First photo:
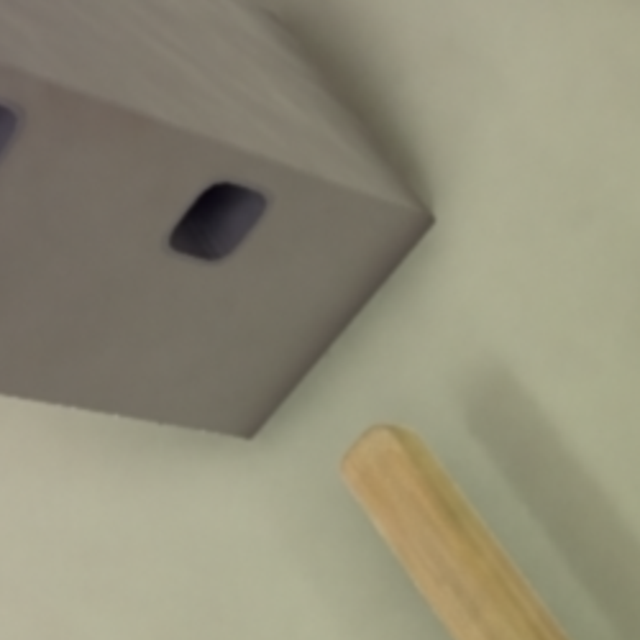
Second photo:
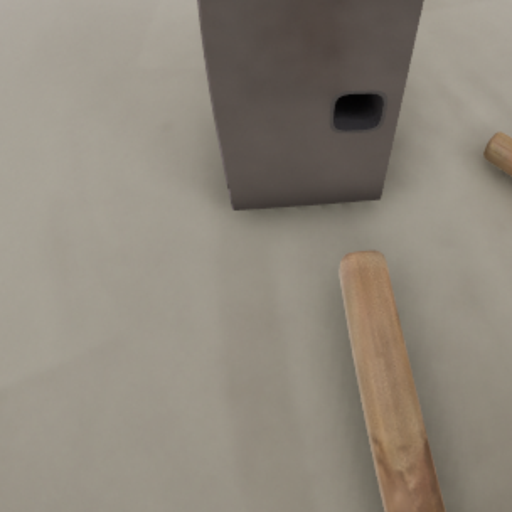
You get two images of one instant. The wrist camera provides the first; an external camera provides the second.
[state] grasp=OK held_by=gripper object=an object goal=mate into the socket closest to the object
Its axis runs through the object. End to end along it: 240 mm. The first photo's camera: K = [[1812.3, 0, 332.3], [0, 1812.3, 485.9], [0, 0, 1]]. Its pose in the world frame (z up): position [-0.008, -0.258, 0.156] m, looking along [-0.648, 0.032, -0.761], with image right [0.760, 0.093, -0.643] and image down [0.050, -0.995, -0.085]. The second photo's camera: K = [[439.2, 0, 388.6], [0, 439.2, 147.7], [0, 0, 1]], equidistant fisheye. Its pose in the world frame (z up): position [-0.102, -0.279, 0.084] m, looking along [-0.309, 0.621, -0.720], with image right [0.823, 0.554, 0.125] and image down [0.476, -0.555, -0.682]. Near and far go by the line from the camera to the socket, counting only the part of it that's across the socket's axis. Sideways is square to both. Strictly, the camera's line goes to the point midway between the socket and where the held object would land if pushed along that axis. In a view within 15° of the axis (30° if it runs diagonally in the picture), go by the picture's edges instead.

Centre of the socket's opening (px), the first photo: (218, 222)
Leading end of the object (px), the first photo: (371, 443)
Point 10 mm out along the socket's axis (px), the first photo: (265, 289)
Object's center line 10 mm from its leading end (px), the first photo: (426, 520)
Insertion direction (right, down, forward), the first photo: [-0.49, -0.72, 0.49]
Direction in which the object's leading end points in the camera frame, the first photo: [-0.51, -0.73, 0.45]
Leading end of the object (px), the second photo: (360, 257)
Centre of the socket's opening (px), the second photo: (358, 112)
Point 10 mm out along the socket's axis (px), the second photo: (367, 151)
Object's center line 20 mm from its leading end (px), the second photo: (384, 378)
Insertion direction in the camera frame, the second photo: [-0.21, -0.73, 0.65]
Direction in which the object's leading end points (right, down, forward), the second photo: [-0.20, -0.76, 0.62]
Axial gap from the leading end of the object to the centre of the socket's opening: 26.3 mm
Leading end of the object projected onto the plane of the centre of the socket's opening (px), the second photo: (337, 140)
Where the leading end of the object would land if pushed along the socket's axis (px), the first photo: (245, 262)

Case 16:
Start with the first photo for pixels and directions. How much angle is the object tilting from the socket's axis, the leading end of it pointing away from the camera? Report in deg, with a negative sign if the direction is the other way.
-2.4

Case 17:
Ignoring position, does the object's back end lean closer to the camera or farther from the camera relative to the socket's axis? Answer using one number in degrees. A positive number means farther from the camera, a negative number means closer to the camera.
2.4

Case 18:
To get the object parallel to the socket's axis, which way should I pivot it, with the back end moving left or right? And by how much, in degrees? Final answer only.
0.7 deg left

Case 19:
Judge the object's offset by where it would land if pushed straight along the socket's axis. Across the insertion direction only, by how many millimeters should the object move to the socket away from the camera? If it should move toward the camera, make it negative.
-8.0 mm

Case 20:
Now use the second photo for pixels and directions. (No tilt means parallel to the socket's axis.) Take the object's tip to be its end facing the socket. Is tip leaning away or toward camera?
toward

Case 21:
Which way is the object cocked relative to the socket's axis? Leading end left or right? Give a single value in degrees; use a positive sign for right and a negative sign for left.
1.0

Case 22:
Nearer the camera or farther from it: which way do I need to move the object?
Nearer the camera.
